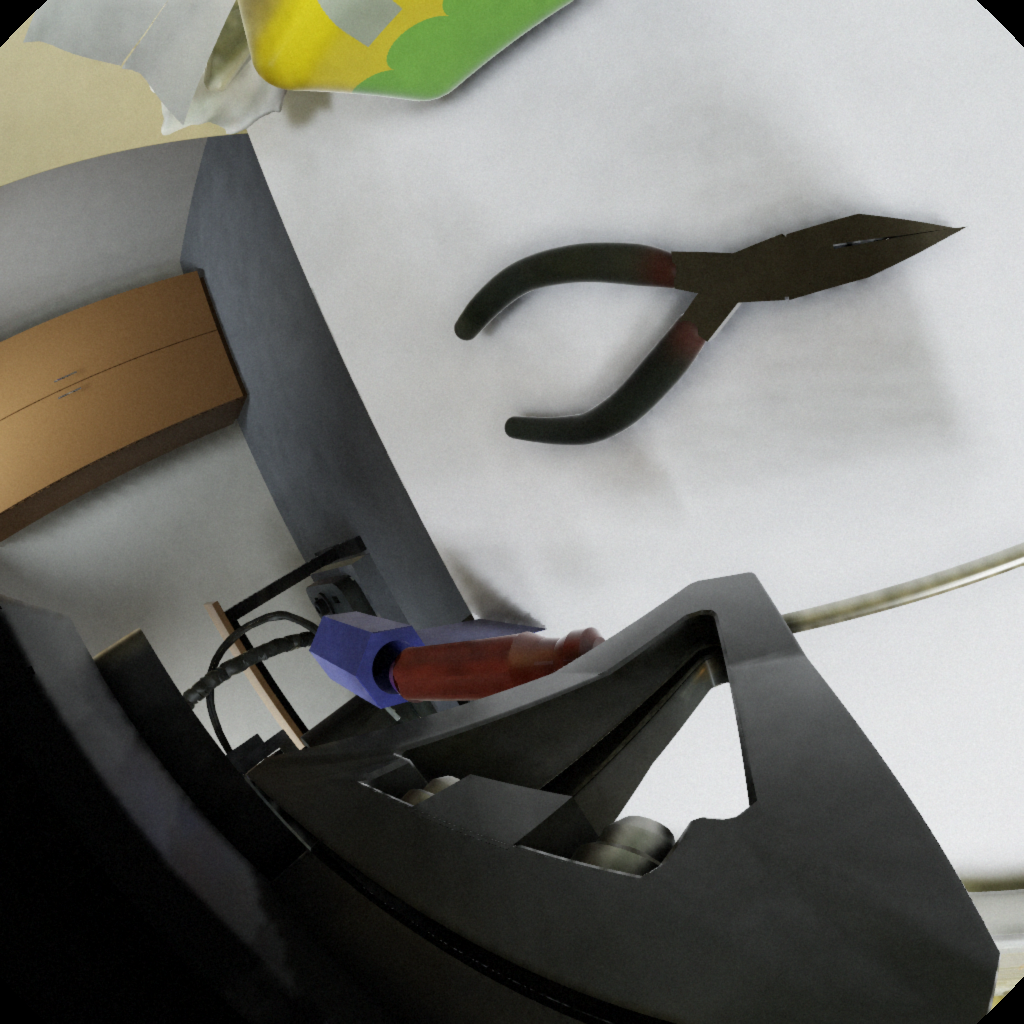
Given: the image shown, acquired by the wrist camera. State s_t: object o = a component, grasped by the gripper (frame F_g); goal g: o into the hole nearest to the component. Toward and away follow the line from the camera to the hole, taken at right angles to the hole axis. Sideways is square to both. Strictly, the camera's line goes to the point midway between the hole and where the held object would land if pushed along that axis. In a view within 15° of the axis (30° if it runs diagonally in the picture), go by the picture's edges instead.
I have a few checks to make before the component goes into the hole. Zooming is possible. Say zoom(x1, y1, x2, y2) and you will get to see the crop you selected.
zoom(260, 570, 580, 890)
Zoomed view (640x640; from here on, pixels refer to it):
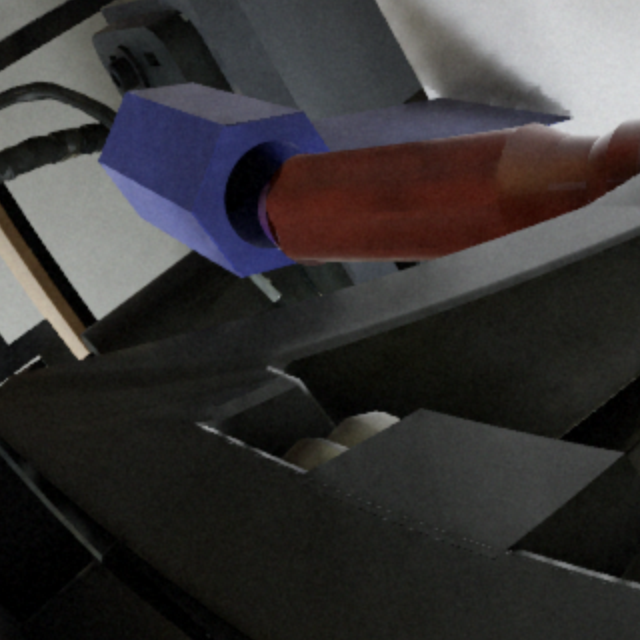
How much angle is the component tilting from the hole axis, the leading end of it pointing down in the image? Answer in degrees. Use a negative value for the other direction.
16
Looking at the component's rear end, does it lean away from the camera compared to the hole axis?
Yes
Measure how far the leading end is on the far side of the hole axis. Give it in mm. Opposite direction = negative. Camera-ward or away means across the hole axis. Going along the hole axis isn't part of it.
-4
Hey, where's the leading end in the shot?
x=282, y=210
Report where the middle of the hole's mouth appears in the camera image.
x=274, y=195
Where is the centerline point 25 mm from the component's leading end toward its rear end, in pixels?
x=416, y=202
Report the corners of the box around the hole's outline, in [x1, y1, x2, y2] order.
[224, 140, 321, 248]
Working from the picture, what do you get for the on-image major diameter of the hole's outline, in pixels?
110
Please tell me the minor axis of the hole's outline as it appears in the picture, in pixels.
95
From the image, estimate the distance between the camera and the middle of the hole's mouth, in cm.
14.3 cm
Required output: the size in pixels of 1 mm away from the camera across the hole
5.8
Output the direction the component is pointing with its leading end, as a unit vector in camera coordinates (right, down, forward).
[-0.78, 0.27, 0.56]
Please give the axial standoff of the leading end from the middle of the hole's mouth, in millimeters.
11
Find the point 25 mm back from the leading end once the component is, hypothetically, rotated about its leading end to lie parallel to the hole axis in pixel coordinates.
x=393, y=255
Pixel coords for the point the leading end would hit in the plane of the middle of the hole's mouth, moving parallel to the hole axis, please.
x=245, y=195
